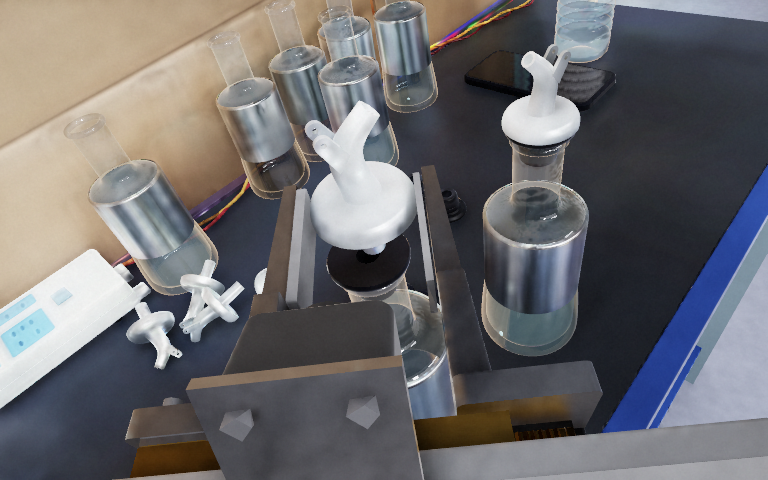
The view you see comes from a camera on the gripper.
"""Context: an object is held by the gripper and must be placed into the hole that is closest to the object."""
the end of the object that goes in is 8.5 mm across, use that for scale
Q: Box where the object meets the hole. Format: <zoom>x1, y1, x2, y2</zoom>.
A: <zoom>300, 150, 490, 340</zoom>
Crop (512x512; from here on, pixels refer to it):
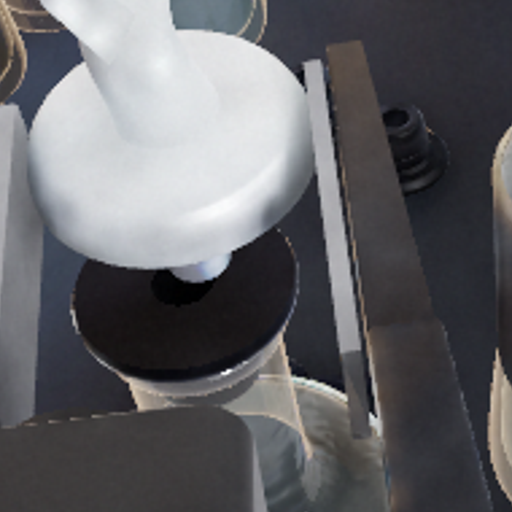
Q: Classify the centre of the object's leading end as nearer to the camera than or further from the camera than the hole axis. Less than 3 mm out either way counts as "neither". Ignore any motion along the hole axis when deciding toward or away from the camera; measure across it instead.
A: nearer
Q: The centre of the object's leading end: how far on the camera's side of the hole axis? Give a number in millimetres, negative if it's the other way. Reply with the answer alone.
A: +9.8
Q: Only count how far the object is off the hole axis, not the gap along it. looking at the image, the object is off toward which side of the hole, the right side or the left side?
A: the right side
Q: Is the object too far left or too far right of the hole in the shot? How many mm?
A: Right, 3.0 mm
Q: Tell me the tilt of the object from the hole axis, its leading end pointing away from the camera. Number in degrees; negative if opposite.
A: +4
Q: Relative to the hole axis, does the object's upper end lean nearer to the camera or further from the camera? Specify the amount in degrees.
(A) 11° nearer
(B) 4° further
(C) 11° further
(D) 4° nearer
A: D
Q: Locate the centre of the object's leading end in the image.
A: (199,259)
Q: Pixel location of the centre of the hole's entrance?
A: (182,281)
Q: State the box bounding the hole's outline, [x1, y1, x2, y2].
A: [151, 257, 215, 305]
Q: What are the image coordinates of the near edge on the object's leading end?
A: (206,283)
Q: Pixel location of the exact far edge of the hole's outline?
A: (176,259)
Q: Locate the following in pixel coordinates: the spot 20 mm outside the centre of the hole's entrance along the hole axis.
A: (153,180)
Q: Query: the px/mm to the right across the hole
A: 7.0
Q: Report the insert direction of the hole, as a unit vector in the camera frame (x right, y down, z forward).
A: [0.17, 0.70, 0.70]
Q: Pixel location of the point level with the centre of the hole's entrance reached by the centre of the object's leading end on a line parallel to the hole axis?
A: (217,324)
